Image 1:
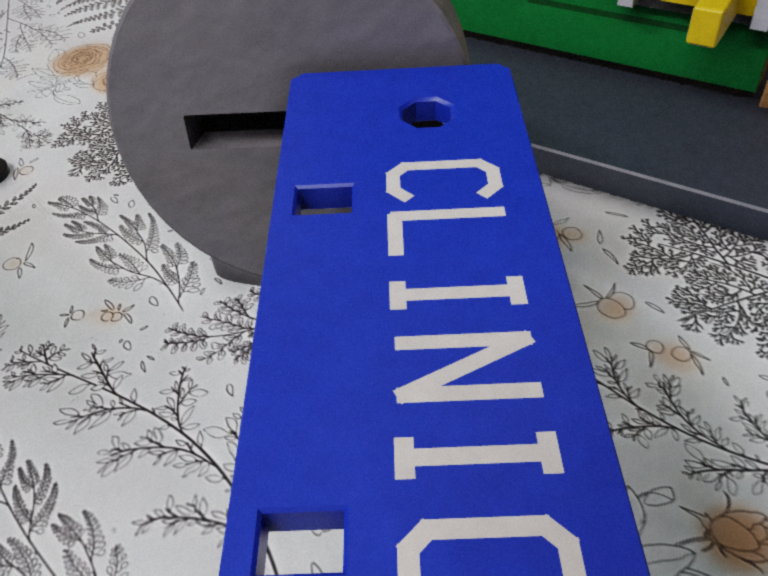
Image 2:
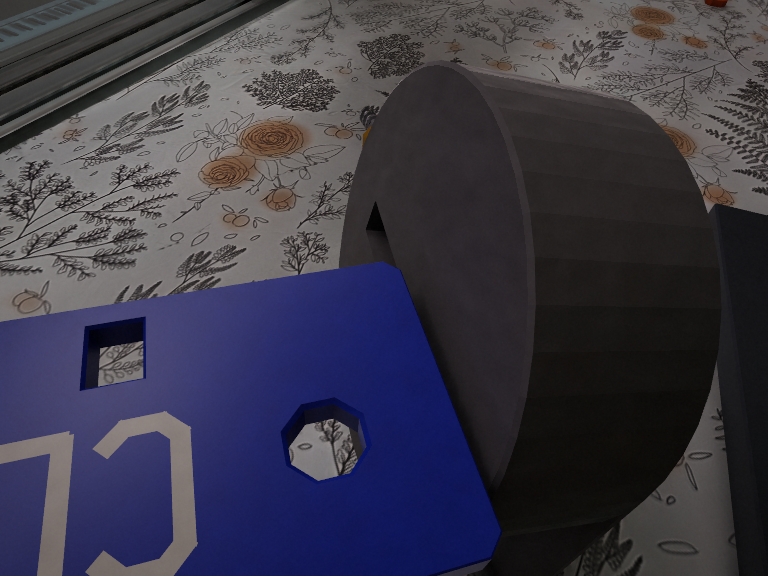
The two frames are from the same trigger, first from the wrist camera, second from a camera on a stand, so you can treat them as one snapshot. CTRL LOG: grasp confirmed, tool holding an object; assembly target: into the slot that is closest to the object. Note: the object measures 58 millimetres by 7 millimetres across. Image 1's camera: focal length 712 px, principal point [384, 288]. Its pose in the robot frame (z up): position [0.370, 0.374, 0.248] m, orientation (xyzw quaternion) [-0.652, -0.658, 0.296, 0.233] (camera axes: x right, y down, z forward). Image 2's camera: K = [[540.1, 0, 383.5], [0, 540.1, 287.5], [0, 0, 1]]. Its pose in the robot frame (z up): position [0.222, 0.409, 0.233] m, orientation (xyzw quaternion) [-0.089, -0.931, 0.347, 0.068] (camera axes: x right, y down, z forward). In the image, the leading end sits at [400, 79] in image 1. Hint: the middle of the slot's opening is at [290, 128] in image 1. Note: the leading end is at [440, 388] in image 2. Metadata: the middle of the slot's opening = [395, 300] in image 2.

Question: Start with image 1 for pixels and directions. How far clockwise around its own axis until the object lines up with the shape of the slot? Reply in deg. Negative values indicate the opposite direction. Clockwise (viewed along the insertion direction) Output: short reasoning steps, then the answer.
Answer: Across its leading end, its midline runs from [298, 85] to [502, 74]
Matched to the slot, that would run from [299, 86] to [502, 72]
So it's rolled about 1° clockwise
So: -1
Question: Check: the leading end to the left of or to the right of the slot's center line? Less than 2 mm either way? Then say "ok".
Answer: right
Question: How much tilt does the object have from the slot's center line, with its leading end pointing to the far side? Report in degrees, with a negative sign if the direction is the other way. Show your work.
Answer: Leading end at [400, 79]
50 mm back along its center line: [407, 195]
If it were straight, that would be at [390, 151]
The difference has a component of 38.9 px to the far side
At about 4.28 px/mm, that's 38.9 / 4.28 = 9.1 mm
Its back end leans asin(9.1 / 50) = 10° that way, so its leading end points to the near side
So: -10
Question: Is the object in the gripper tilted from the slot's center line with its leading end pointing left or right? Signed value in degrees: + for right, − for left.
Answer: -8
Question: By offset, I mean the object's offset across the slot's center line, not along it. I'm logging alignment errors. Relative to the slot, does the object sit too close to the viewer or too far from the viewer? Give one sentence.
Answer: It sits too close to the viewer.
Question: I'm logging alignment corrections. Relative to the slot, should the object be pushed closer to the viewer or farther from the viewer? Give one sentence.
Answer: It should be pushed farther from the viewer.
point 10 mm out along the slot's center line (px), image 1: [284, 141]
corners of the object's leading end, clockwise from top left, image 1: [297, 73], [503, 62], [501, 86], [300, 96]
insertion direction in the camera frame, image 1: [0.06, -0.55, 0.83]
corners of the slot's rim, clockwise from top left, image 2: [375, 200], [439, 402], [421, 428], [365, 229]
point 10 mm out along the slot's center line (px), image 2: [355, 299]
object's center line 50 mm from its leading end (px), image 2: [144, 452]
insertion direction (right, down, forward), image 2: [0.94, 0.03, 0.35]
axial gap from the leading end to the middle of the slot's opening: 3.7 mm
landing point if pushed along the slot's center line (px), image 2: [458, 387]
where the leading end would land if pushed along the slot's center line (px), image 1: [400, 75]
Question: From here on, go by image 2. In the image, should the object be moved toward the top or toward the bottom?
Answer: Top
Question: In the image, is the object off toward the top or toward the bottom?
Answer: Bottom
